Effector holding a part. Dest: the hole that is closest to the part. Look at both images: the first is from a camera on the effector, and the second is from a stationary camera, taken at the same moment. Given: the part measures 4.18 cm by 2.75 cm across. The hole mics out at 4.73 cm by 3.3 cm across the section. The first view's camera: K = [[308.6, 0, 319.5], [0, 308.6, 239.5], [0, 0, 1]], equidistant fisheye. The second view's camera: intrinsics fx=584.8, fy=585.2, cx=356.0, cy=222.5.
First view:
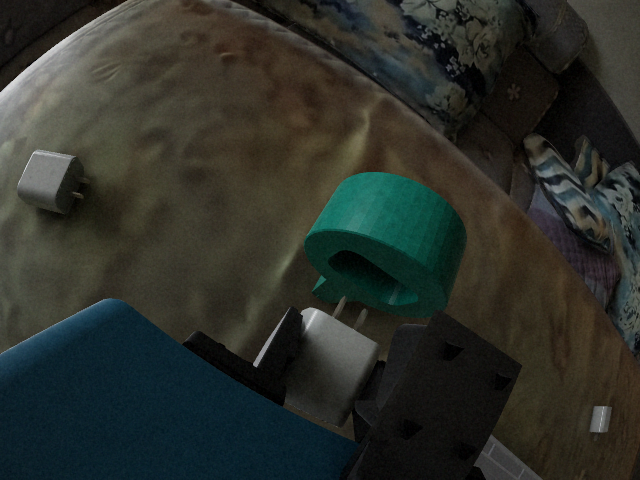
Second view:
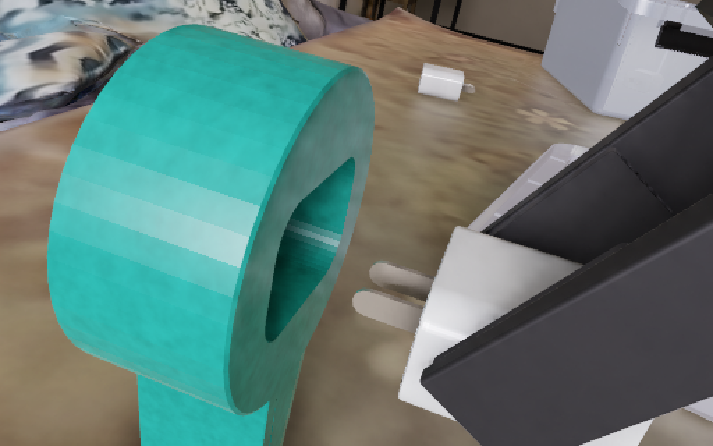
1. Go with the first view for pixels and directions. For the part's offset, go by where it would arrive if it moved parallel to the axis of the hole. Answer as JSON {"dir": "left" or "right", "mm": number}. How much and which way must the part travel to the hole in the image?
{"dir": "right", "mm": 2.3}
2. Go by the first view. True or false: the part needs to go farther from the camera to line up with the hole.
False
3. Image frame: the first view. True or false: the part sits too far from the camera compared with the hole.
True
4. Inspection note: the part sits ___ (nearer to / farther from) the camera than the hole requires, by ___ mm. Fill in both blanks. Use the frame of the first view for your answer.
Farther from, 5.0 mm
